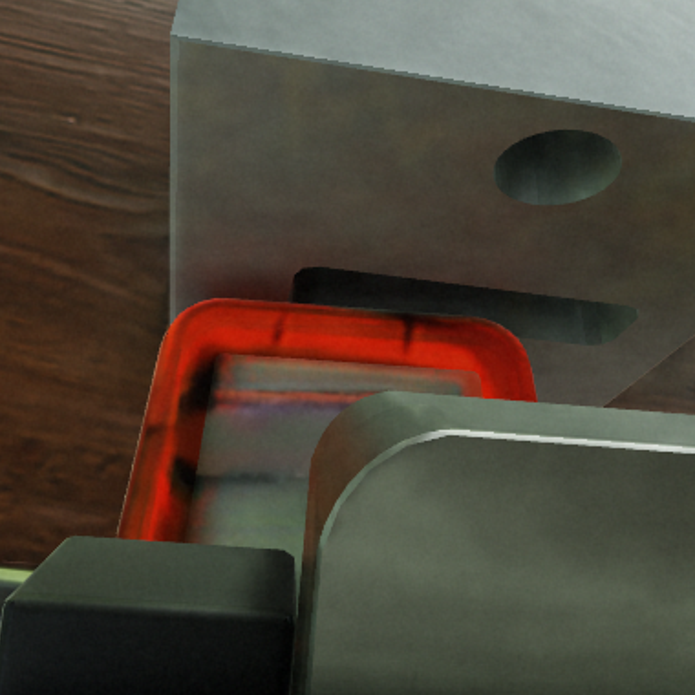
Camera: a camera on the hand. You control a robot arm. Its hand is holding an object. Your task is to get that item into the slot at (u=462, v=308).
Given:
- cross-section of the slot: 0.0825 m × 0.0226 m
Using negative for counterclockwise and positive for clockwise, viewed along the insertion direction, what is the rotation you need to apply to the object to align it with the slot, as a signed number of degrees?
+5.6°
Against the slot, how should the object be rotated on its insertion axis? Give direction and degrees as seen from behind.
Clockwise 5.6°
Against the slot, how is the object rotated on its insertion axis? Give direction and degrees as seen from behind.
Anticlockwise 5.6°
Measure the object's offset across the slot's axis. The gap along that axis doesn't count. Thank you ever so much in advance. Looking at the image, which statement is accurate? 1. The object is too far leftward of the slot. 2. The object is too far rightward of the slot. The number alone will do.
1
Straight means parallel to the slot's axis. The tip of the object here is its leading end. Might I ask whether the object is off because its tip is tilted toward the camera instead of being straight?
No
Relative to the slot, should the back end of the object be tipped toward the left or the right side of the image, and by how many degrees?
Toward the left side, 1.7 degrees
